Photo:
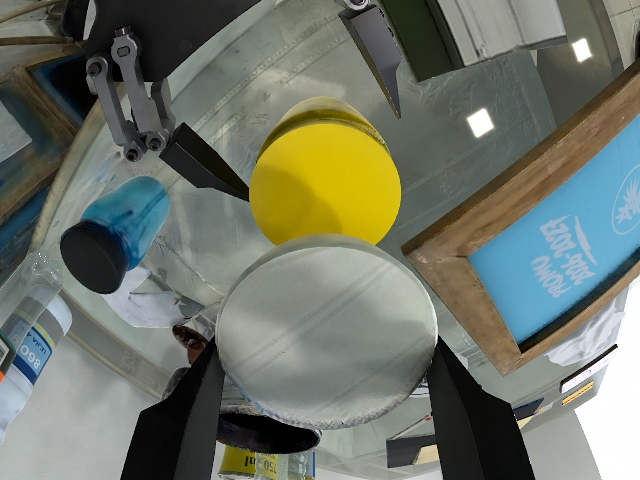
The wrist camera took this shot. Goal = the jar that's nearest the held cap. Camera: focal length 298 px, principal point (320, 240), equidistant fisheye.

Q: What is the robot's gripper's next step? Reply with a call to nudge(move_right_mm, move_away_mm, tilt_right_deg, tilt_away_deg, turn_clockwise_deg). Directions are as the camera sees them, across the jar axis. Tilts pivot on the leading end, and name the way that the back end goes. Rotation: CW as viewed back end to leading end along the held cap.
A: nudge(0.5, -25.1, -1, 21, 0)
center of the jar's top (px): (325, 200)
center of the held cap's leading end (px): (325, 326)
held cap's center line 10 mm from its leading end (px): (326, 343)
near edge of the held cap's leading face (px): (323, 232)
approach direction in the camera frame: [0.00, -0.54, 0.84]
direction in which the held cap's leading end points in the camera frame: [0.00, -0.20, 0.98]
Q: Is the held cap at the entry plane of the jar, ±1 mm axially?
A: no
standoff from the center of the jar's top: 35 mm
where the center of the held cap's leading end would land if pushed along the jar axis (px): (324, 258)
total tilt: 21°
